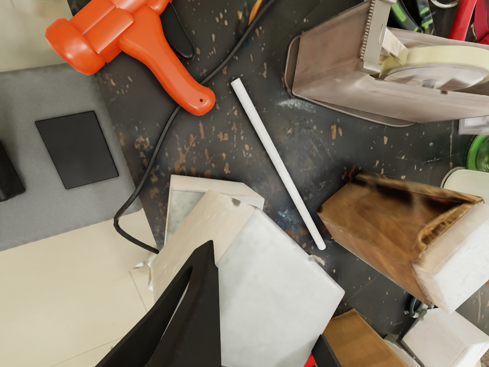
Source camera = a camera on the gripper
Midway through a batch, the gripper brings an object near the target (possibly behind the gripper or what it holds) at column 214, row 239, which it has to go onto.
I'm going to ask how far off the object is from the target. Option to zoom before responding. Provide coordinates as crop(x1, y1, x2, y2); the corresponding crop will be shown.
crop(120, 127, 360, 367)
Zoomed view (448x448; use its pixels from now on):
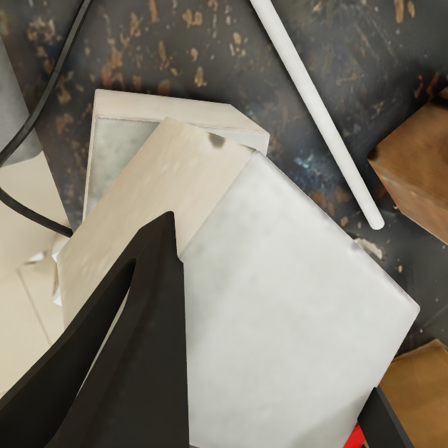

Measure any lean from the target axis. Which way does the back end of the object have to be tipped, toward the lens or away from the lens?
Away from the lens

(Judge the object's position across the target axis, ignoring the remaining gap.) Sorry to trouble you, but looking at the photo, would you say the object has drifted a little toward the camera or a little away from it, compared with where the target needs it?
away

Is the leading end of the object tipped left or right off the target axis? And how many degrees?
10° left

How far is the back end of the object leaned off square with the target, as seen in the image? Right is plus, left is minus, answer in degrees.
10°

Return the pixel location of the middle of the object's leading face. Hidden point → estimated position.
(186, 233)

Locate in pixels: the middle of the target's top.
(176, 210)

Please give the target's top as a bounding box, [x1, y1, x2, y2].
[76, 117, 271, 291]

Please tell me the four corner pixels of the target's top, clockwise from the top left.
(94, 117), (271, 132), (243, 285), (76, 291)

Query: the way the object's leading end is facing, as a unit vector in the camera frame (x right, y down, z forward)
[-0.42, -0.08, 0.90]

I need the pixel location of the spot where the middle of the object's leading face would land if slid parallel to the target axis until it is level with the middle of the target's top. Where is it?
(179, 215)

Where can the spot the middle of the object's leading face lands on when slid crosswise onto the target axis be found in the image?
(182, 227)
